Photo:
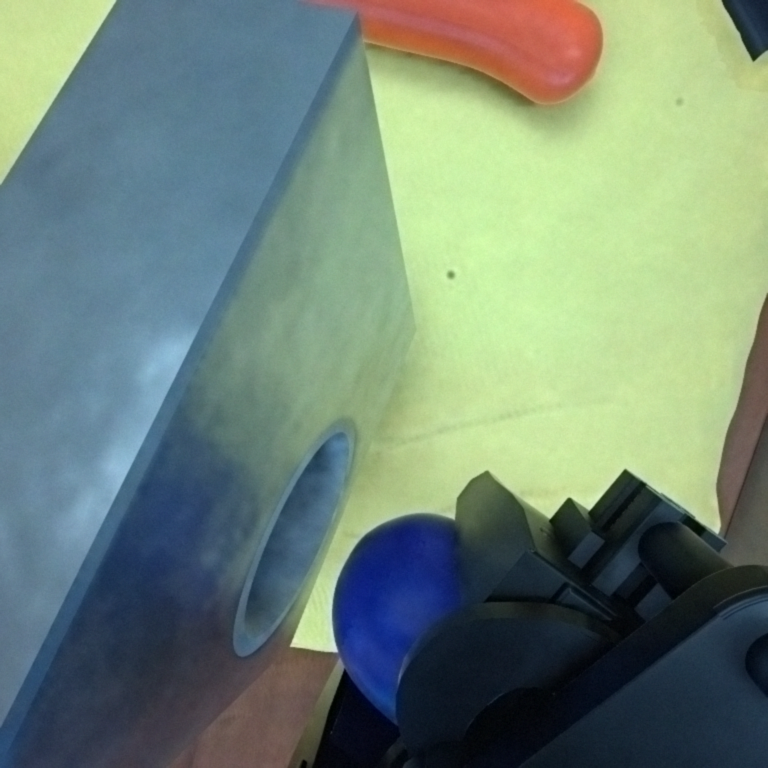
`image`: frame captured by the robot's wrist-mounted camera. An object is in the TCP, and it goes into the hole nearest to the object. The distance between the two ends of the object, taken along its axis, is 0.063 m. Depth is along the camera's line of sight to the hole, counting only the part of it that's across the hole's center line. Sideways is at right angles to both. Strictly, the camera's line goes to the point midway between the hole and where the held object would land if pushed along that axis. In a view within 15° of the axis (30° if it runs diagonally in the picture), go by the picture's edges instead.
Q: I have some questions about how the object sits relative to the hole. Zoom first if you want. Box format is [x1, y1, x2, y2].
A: [150, 250, 590, 690]
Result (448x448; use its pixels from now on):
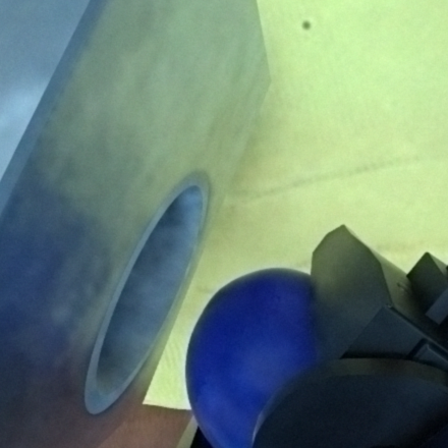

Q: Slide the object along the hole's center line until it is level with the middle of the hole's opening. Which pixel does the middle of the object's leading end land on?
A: (166, 289)

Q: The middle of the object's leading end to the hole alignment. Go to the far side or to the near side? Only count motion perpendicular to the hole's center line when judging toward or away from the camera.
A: near side

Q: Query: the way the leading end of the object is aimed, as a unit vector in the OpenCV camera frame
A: [-0.77, -0.64, -0.04]

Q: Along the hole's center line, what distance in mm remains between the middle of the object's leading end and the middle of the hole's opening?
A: 9.2 mm

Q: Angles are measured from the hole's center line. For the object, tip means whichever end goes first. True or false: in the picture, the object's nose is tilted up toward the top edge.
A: True

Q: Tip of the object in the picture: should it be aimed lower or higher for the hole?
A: lower

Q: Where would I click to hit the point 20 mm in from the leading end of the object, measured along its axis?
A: (282, 368)

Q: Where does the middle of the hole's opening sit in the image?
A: (158, 284)

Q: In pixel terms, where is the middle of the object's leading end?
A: (206, 307)

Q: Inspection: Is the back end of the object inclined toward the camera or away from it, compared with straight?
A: The back end is inclined 20.8° away from the camera.

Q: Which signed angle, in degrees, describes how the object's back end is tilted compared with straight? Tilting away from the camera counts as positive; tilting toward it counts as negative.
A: +20.8°
